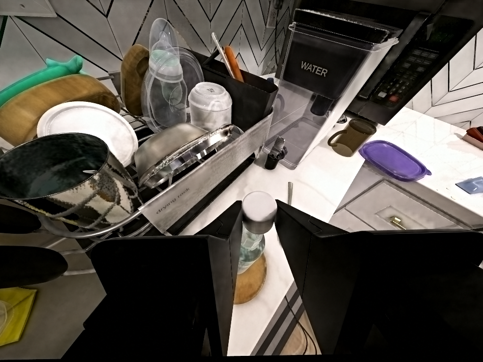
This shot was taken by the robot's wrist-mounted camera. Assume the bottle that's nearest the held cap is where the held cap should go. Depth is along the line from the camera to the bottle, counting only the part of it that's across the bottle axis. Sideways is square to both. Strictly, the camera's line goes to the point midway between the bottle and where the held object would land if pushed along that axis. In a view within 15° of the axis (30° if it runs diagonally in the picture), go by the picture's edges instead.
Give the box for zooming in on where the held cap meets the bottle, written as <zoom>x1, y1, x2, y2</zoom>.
<zoom>190, 170, 290, 270</zoom>
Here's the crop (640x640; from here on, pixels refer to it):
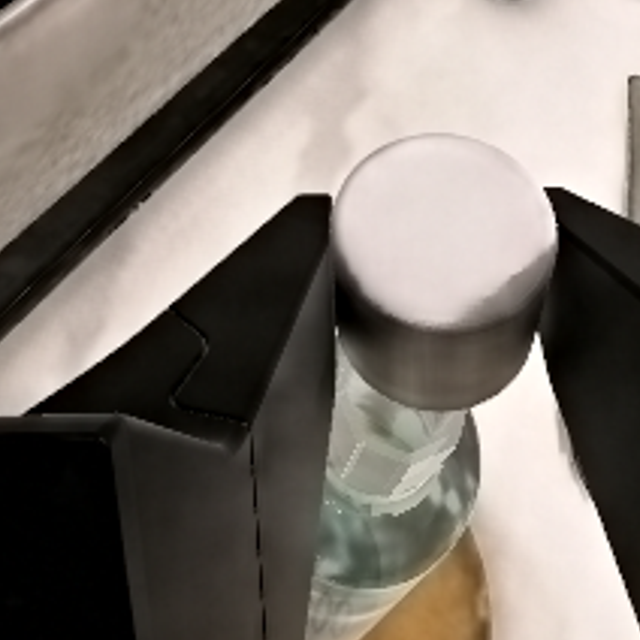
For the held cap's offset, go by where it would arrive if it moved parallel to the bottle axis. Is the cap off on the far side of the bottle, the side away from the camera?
Yes
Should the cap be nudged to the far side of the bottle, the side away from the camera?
No
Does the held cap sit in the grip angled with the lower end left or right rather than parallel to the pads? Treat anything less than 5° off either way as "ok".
ok
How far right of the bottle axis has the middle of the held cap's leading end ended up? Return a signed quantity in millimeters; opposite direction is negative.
-1.4
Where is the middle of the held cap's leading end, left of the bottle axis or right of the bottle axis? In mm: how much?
1.4 mm left
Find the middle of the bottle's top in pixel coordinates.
(404, 392)
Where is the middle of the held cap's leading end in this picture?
(434, 313)
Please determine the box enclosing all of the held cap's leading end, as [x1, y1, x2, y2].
[335, 226, 534, 413]
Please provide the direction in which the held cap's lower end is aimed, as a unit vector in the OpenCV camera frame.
[0.05, 0.63, 0.77]
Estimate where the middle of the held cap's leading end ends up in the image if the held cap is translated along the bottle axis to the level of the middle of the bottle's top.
(403, 370)
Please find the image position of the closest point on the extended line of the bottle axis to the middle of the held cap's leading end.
(435, 337)
